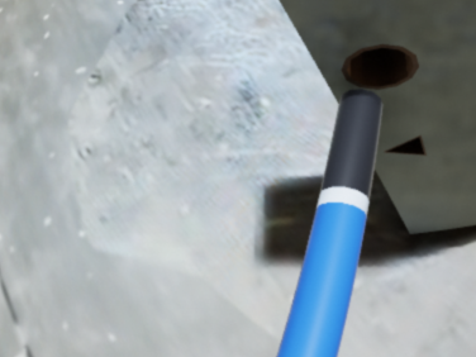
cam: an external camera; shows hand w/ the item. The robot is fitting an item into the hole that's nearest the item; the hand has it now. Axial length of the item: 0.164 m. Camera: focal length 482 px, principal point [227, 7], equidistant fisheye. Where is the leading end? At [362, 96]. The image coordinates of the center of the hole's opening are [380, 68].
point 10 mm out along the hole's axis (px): [384, 121]
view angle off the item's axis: 51.4°
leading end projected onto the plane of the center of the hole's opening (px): [361, 86]
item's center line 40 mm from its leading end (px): [314, 327]
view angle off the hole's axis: 55.5°
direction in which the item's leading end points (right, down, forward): [0.30, -0.65, 0.70]
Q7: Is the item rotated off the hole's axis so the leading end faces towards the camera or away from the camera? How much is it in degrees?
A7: away, 8.0°
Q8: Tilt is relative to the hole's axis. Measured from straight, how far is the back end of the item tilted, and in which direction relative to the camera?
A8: 8.0°, toward the camera
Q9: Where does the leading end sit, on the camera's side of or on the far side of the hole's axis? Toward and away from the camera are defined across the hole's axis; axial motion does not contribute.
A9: far side
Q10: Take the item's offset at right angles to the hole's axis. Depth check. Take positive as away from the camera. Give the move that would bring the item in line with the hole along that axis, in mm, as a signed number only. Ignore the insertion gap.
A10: -5.2
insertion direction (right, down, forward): [0.12, -0.74, 0.66]
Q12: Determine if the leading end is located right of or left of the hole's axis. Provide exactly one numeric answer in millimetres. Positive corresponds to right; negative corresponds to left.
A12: -3.4
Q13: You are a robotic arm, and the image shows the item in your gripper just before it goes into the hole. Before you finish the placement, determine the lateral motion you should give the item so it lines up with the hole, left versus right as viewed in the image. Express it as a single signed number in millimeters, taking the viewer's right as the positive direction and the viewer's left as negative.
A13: +3.4 mm
